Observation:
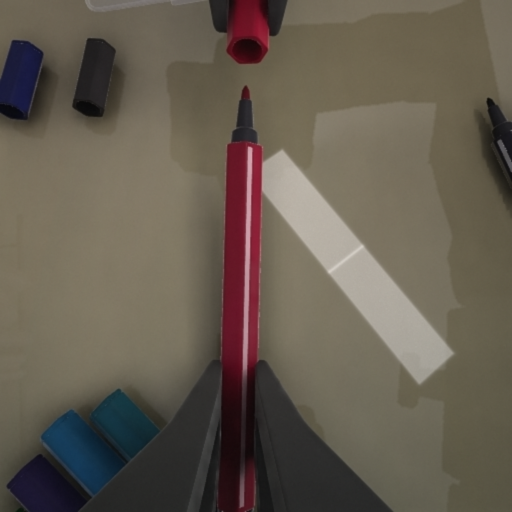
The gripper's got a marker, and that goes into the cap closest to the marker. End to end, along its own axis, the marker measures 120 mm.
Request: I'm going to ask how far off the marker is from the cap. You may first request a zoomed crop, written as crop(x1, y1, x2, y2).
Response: crop(160, 0, 350, 190)
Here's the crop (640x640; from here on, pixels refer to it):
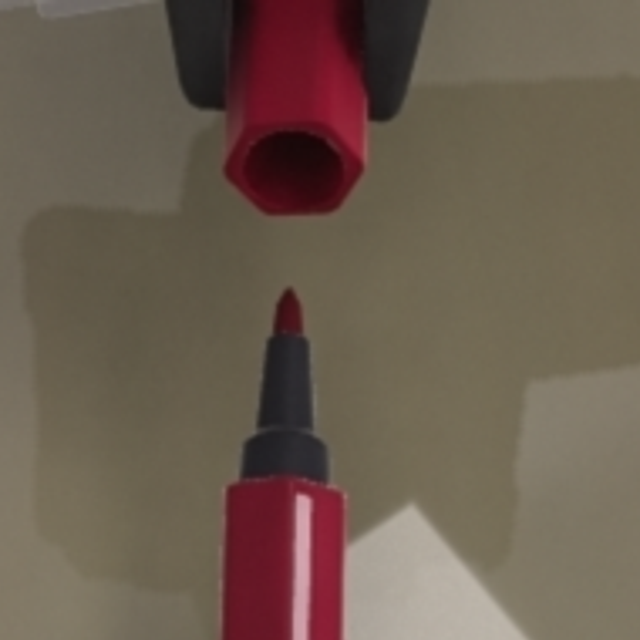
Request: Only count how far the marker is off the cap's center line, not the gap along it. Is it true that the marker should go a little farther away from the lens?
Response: No
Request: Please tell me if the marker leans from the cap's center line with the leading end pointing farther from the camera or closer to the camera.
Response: Closer
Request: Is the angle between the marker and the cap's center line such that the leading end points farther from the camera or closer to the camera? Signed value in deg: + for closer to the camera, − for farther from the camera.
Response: 11
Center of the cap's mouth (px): (293,171)
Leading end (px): (289,287)
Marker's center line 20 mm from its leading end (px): (283,526)
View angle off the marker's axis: 64°
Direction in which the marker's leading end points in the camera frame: [0.02, -1.00, 0.03]
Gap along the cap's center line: 7.7 mm
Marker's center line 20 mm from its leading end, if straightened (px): (279,507)
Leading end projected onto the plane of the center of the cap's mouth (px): (292,206)
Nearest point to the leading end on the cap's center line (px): (290,254)
